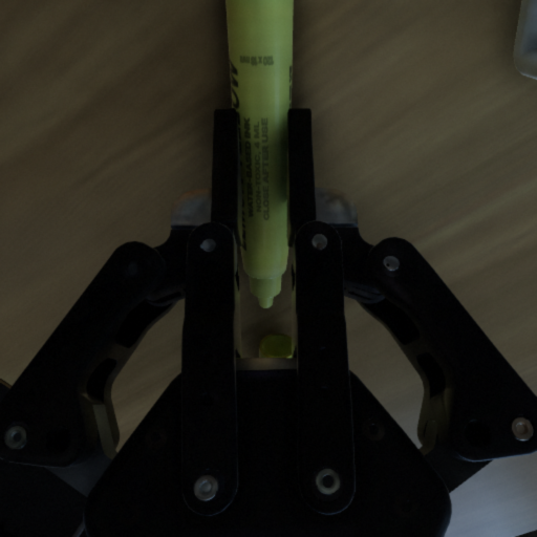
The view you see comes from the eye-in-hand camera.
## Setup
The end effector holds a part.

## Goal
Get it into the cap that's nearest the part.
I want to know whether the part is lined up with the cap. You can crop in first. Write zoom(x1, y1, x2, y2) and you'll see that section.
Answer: zoom(180, 220, 340, 380)
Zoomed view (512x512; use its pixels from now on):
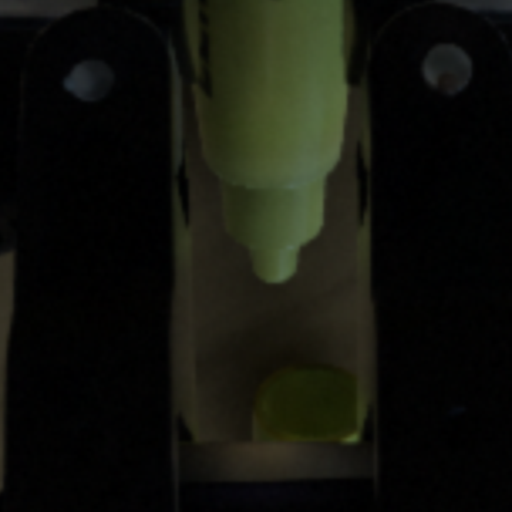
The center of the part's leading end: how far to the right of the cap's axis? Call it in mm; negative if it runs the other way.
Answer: -4.5
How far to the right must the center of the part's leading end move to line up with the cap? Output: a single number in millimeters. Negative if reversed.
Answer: +4.5
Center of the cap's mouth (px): (313, 402)
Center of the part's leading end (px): (274, 282)
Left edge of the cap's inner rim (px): (264, 403)
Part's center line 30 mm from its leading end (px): (270, 70)
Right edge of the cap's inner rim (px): (362, 401)
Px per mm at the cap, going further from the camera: 5.3
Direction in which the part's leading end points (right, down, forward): [0.01, 0.84, 0.55]
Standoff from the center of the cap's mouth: 20.4 mm
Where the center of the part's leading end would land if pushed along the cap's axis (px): (279, 403)
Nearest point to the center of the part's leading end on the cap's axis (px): (311, 280)
